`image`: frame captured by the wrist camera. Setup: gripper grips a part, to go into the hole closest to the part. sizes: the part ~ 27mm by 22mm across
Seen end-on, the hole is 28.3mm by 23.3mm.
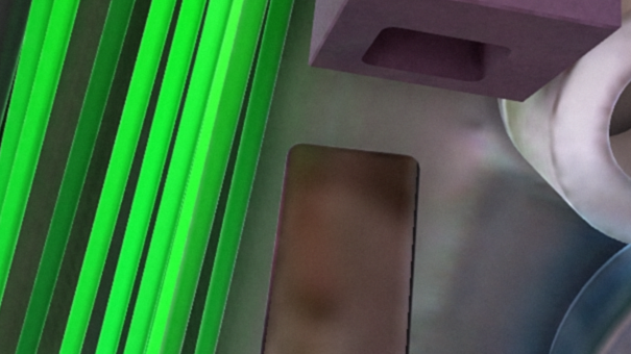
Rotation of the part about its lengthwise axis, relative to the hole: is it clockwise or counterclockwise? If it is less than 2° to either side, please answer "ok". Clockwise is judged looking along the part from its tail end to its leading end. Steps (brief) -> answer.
Across its leading end, its midline runs from (289, 158) to (414, 172)
Matched to the hole, that would run from (291, 154) to (412, 177)
So it's rolled about 10° counterclockwise
Answer: counterclockwise
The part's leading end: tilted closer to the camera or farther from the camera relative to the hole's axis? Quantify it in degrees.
farther, 9°
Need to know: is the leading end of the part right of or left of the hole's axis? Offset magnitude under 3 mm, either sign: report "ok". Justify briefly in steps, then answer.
Leading end at (352, 165), hole at (434, 56)
Gap along the axis ≈ 25.8 mm
Pushed straight in, it lands at (363, 51)
Its miss has a component of 71.3 px left
Scale that way ≈ 4.62 px/mm
Offset = 71.3 / 4.62 = 15.4 mm
Answer: left
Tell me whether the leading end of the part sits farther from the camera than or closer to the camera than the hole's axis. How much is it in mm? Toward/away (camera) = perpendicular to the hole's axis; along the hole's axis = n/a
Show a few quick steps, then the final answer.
Leading end at (352, 165), hole at (434, 56)
Gap along the axis ≈ 25.8 mm
Pushed straight in, it lands at (363, 51)
Its miss has a component of 1.6 px farther from the camera
Scale that way ≈ 1.7 px/mm
Offset = 1.6 / 1.7 = 0.9 mm
Answer: farther, 0.9 mm
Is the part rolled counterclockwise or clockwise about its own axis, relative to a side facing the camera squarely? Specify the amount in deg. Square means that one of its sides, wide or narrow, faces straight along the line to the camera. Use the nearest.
clockwise, 1°
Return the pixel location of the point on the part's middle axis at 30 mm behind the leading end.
(338, 307)
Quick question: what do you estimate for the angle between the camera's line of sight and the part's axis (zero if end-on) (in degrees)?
66°
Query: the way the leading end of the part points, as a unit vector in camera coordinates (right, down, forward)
[0.10, -0.86, 0.50]
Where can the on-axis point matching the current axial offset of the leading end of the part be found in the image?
(426, 171)
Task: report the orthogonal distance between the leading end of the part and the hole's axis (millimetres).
15.5 mm
